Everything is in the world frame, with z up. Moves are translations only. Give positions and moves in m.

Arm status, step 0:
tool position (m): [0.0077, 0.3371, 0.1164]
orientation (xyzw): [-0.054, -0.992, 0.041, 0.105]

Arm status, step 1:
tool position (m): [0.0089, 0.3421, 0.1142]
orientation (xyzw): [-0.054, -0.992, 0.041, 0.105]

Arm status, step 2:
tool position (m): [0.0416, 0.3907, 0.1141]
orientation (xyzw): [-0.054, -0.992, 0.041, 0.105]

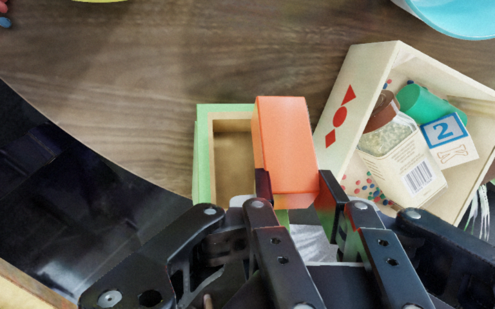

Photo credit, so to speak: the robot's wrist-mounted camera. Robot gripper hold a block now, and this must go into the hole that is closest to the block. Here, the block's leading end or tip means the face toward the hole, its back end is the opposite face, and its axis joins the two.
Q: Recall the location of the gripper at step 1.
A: [0.0089, 0.3421, 0.1142]
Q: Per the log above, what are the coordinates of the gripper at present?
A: [0.0416, 0.3907, 0.1141]
